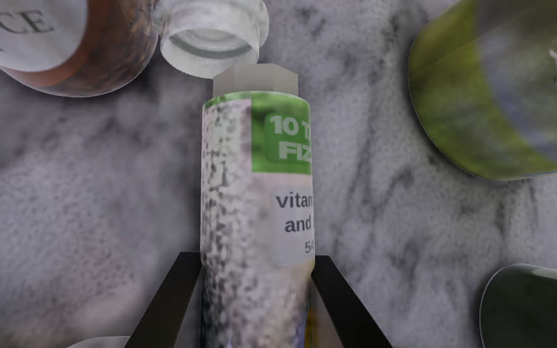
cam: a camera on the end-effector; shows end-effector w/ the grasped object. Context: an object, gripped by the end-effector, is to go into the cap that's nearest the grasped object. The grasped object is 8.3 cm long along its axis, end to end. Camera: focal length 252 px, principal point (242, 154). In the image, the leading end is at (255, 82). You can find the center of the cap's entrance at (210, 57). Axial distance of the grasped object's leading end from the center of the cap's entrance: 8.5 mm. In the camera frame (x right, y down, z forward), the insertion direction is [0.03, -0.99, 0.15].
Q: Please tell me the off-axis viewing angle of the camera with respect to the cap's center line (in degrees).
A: 61
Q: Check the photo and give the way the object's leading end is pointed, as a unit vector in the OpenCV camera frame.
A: [0.01, -0.99, 0.13]
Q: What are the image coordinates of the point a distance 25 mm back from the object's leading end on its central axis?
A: (255, 171)
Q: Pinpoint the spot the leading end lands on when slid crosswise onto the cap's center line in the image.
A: (209, 84)
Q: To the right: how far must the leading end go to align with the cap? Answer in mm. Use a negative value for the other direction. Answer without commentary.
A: -13.3
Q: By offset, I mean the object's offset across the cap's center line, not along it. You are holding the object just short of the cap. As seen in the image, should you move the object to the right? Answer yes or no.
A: No
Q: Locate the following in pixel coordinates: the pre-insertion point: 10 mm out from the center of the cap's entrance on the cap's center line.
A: (209, 89)
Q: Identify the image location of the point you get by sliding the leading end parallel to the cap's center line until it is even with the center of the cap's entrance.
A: (256, 54)
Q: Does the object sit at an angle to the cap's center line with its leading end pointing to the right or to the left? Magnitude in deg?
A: 1 deg left
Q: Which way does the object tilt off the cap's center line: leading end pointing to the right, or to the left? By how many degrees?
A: 1 deg left
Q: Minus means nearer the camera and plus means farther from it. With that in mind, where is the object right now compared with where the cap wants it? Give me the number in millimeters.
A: -3.1 mm
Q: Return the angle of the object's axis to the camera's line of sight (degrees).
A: 66
